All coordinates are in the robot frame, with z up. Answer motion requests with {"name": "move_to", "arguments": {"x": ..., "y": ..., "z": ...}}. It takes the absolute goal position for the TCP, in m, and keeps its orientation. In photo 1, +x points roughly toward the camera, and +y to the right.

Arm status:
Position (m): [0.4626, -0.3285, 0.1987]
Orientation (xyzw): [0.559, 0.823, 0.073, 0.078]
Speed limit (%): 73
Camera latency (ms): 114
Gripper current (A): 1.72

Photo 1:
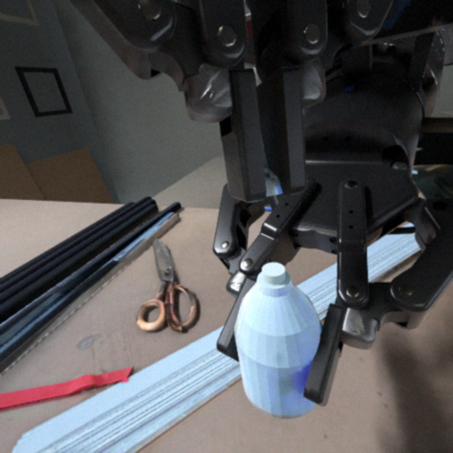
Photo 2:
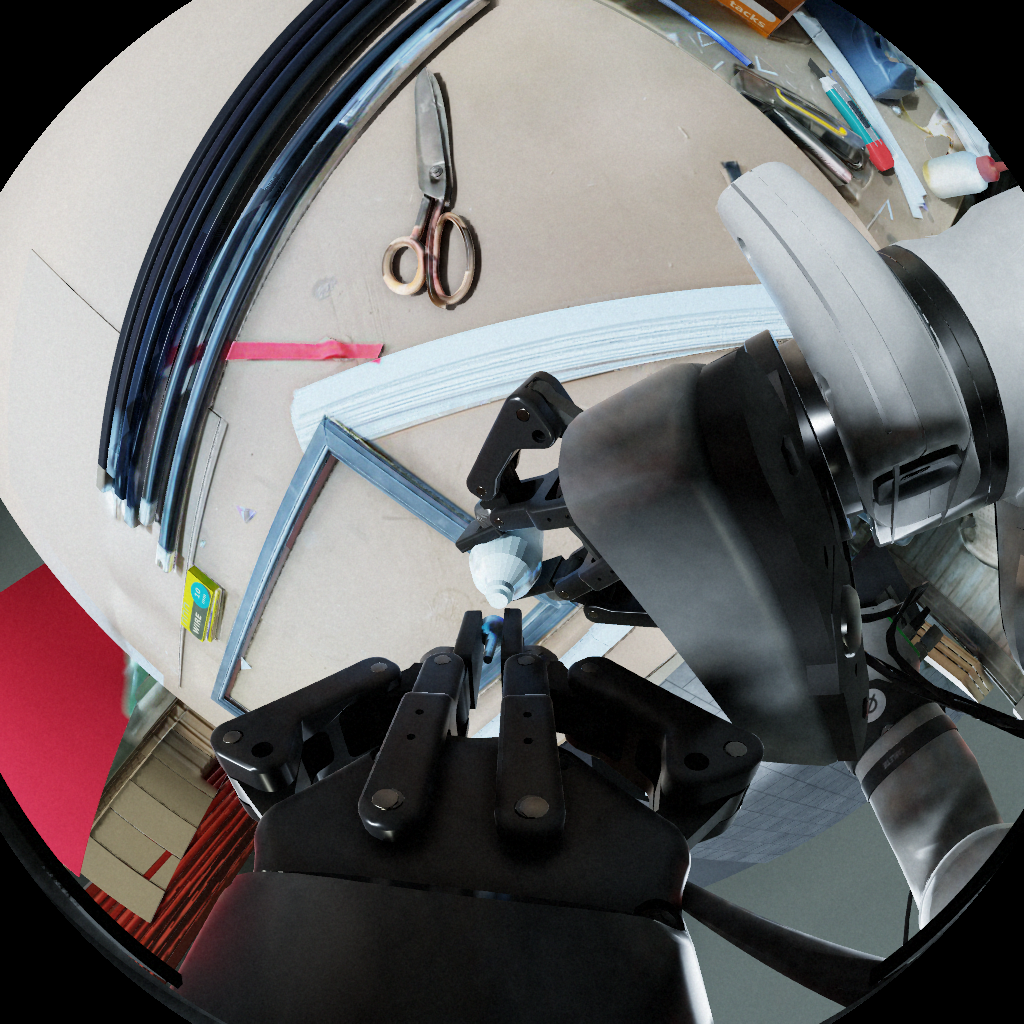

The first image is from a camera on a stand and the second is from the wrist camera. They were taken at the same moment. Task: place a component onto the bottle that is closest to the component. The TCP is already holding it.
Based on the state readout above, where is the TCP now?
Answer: [0.4626, -0.3285, 0.1987]
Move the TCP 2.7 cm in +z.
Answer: {"name": "move_to", "arguments": {"x": 0.4626, "y": -0.3285, "z": 0.2257}}
